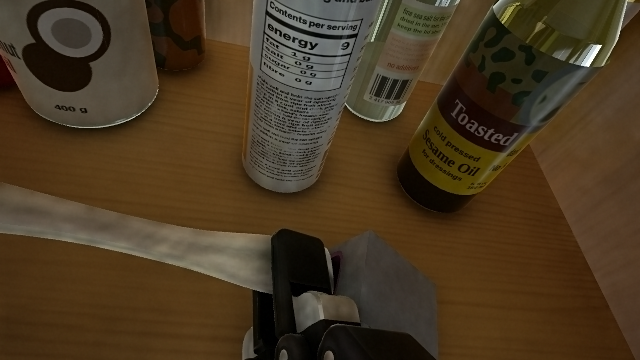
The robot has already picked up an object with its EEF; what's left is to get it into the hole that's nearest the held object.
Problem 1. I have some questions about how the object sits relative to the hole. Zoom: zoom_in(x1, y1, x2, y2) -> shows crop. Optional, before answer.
zoom_in(150, 80, 430, 360)
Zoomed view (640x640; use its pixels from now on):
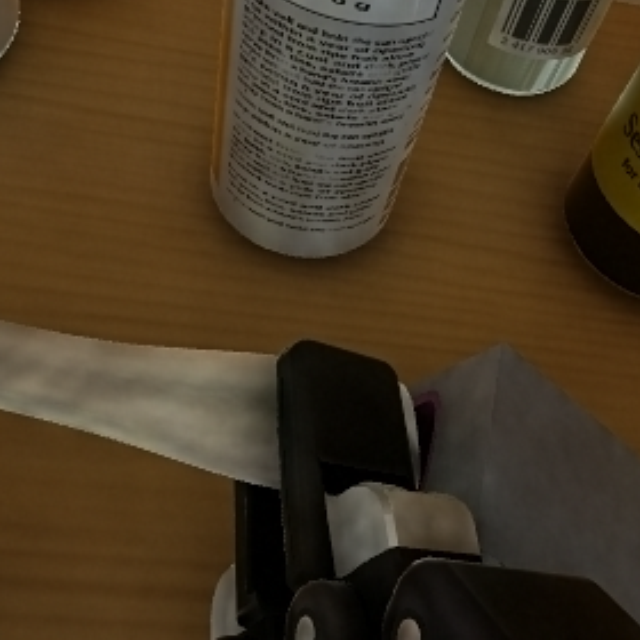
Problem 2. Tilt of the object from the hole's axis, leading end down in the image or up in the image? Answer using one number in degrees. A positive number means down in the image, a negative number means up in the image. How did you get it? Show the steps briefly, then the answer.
Leading end at (406, 441)
50 mm back along its center line: (137, 401)
If it were straight, that would be at (180, 277)
The difference has a component of 122.9 px down in the image
At about 6.94 px/mm, that's 122.9 / 6.94 = 17.7 mm
Its rear end leans asin(17.7 / 50) = 21° that way, so its leading end points up in the image
Answer: -21
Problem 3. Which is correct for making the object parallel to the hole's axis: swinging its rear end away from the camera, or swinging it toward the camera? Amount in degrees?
11° away
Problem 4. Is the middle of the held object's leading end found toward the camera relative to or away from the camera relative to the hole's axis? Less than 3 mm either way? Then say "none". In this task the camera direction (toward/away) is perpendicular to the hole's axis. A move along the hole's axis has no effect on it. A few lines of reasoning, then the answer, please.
Leading end at (406, 441), hole at (411, 454)
Gap along the axis ≈ 5.6 mm
Pushed straight in, it lands at (428, 457)
Its miss has a component of 15.9 px toward the camera
Scale that way ≈ 2.99 px/mm
Offset = 15.9 / 2.99 = 5.3 mm
Answer: toward
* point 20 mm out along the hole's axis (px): (332, 396)
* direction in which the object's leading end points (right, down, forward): [0.78, 0.26, 0.56]
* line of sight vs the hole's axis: 58°
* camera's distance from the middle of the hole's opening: 15.6 cm
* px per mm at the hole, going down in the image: 5.5
